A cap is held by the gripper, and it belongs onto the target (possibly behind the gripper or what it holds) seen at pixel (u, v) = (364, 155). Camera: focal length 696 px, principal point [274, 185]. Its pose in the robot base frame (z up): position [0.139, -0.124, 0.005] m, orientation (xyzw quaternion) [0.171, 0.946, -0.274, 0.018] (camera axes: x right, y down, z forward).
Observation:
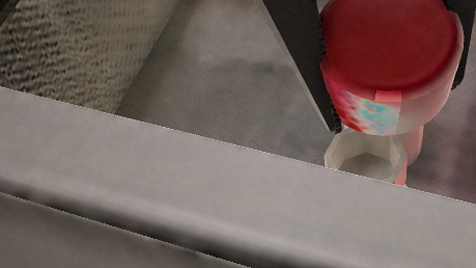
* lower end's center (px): [382, 76]
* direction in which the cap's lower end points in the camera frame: [0.08, 0.38, 0.92]
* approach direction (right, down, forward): [0.13, 0.51, 0.85]
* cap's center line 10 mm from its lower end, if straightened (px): [382, 35]
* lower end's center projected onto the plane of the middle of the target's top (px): [382, 181]

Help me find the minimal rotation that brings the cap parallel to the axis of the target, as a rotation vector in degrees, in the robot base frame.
[9, 0, 0]

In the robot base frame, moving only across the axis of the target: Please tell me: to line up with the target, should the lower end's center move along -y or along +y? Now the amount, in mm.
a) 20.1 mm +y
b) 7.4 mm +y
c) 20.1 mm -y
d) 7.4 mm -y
d

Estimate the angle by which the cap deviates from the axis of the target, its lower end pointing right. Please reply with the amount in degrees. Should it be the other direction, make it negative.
-3

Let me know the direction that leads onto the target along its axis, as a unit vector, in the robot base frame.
[0.00, 0.00, -1.00]

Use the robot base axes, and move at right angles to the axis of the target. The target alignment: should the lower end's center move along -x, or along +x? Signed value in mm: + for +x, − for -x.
0.8

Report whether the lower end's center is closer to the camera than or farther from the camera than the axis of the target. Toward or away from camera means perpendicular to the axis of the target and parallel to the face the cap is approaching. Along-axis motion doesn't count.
closer

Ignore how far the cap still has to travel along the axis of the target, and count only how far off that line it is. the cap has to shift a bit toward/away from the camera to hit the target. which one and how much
away, 6.5 mm

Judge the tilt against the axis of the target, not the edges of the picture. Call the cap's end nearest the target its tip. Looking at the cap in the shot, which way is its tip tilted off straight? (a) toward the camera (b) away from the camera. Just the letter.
b

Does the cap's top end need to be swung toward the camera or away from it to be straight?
The top end needs to be swung away from the camera.

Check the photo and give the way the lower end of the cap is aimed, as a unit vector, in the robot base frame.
[0.00, -0.16, -0.99]
